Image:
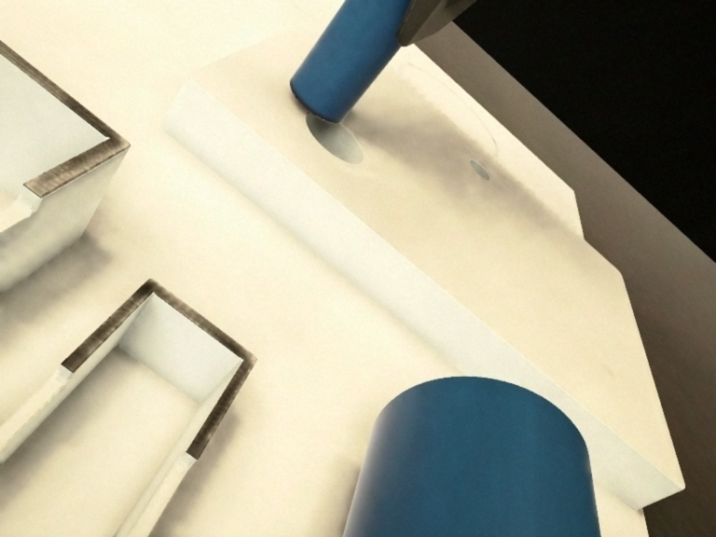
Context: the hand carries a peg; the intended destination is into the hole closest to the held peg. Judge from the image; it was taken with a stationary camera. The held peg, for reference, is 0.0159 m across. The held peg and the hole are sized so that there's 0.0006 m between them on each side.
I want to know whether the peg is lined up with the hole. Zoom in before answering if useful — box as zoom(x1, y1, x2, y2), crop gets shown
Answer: zoom(180, 0, 450, 270)
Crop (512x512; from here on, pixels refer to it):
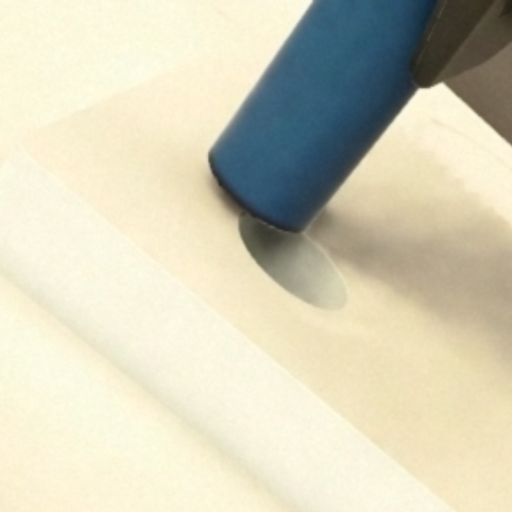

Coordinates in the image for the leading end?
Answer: (257, 191)

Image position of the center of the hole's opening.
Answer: (295, 259)

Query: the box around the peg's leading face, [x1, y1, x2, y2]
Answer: [205, 147, 307, 235]

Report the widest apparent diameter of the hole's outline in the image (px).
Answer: 135

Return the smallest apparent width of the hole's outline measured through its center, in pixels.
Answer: 54

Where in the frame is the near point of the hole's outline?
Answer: (279, 283)

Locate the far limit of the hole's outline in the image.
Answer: (310, 238)

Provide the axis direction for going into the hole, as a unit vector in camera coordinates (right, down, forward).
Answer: [-0.60, 0.60, 0.53]

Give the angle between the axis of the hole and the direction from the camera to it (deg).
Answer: 66

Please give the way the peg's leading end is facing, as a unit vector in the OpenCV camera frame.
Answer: [-0.60, 0.59, 0.54]

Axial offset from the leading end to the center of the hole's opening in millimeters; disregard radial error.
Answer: 2.2 mm

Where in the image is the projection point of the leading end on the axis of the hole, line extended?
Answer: (305, 247)

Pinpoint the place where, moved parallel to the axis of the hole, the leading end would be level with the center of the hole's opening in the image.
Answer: (248, 203)

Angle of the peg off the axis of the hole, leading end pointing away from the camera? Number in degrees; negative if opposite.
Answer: +1

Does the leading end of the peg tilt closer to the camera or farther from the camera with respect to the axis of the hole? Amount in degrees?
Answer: 1° farther

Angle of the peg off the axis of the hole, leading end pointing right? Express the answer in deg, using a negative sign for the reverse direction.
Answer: 0

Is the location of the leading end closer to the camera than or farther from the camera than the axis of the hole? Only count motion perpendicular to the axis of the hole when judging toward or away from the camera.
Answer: farther

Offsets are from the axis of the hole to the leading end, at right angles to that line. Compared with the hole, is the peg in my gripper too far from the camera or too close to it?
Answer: It's too far from the camera.
